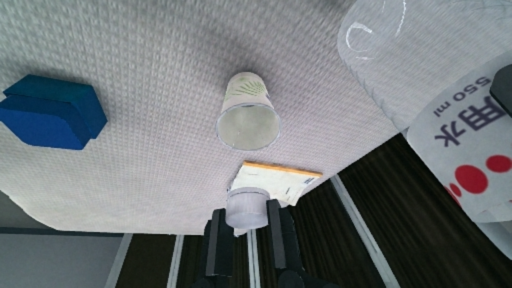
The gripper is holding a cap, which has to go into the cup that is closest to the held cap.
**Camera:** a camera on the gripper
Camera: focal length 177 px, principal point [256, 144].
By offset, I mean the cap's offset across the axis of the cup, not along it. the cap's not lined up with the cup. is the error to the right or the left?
to the left

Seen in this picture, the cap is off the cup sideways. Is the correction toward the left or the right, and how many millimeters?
Toward the right, 5 mm

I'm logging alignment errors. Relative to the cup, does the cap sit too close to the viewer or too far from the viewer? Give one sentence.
It sits too close to the viewer.

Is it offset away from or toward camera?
Toward

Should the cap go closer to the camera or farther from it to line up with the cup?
Farther
